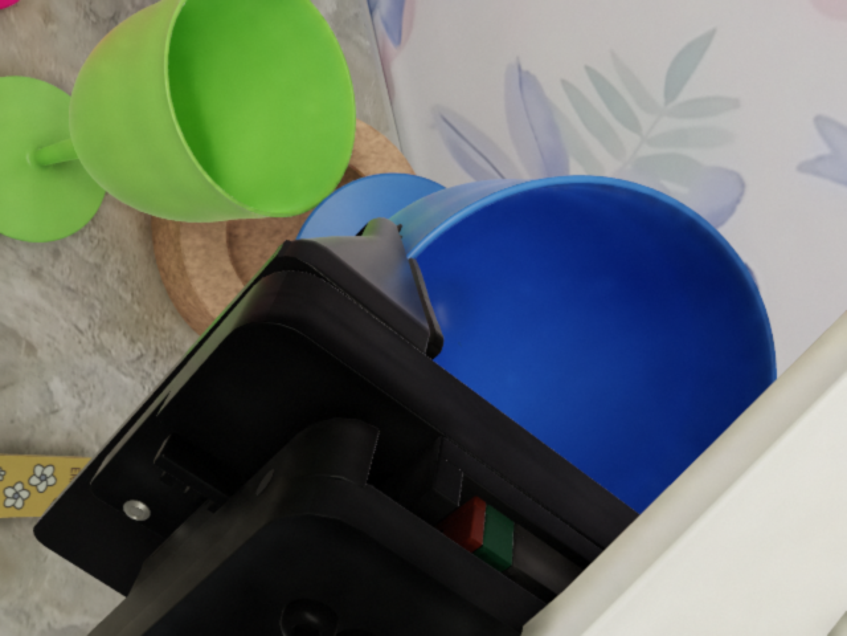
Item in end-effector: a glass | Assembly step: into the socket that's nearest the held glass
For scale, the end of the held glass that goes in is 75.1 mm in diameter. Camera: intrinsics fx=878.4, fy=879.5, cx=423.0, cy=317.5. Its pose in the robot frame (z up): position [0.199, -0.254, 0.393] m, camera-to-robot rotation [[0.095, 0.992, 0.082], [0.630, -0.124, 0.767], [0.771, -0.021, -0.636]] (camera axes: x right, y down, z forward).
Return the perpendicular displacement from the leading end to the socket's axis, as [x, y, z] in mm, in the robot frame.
[-12.2, -12.2, -8.1]
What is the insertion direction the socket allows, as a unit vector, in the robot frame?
[-0.07, 0.60, -0.80]
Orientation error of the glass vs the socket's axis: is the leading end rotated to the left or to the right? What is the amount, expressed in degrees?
0.7 degrees right
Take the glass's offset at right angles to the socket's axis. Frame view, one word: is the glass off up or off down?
down
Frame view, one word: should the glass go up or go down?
up
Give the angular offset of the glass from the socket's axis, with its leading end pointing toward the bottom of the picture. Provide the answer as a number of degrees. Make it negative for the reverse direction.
-2.8
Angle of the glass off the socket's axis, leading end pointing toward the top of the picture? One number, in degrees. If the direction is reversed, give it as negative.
2.8
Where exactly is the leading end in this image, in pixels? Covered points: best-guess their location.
(392, 278)
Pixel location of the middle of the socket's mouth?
(309, 235)
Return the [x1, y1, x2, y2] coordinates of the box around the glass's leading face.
[288, 173, 492, 380]
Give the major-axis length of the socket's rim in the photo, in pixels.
165
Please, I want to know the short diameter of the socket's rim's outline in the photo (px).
163
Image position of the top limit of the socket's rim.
(308, 151)
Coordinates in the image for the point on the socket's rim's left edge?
(225, 236)
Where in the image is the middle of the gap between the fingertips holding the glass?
(519, 360)
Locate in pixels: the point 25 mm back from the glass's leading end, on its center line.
(407, 289)
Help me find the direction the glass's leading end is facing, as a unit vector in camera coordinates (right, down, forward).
[-0.23, -0.18, 0.96]
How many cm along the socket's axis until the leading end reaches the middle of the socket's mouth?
Can't tell exactly from nearly end-on: about 11.00 to 15.40 cm. A look from the side would settle it.
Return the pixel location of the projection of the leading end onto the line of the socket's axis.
(349, 248)
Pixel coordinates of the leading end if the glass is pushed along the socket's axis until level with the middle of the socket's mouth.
(342, 257)
